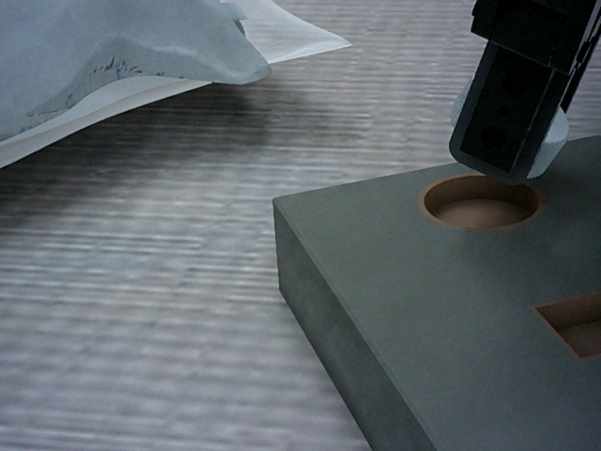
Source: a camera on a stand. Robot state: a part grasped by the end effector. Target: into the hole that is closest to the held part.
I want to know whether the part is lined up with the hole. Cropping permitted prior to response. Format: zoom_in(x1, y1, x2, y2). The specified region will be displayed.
zoom_in(370, 40, 600, 270)
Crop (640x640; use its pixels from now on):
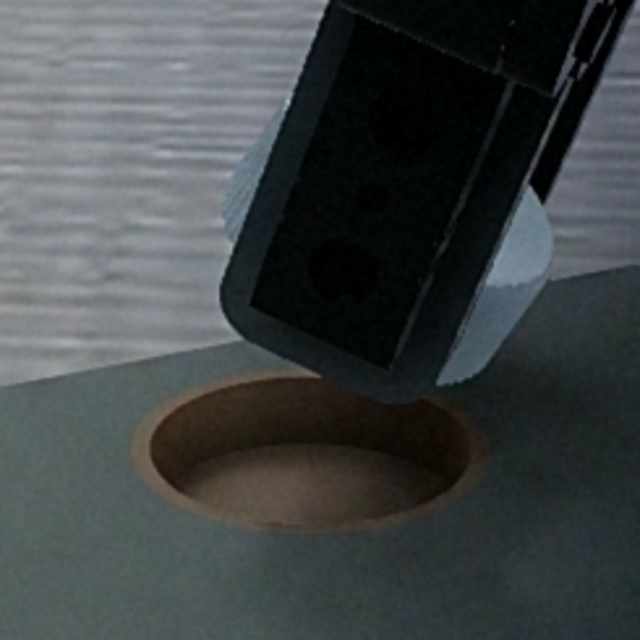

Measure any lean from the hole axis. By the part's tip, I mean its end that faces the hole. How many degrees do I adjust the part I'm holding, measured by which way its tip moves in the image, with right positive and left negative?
30.7°

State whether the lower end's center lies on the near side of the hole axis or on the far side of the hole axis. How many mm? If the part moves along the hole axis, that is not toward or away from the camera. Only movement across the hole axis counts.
Far side, 5.7 mm

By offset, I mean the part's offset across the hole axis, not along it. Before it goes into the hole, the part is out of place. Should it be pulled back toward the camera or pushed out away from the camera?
Pulled back

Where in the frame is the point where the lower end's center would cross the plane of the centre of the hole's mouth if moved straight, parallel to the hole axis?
(353, 421)

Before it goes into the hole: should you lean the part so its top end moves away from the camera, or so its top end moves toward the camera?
away

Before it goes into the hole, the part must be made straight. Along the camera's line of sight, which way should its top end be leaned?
Away from the camera

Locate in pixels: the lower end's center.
(356, 272)

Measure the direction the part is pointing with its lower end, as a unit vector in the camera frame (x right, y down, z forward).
[-0.44, 0.66, 0.61]

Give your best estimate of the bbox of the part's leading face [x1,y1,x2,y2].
[220, 161, 490, 387]
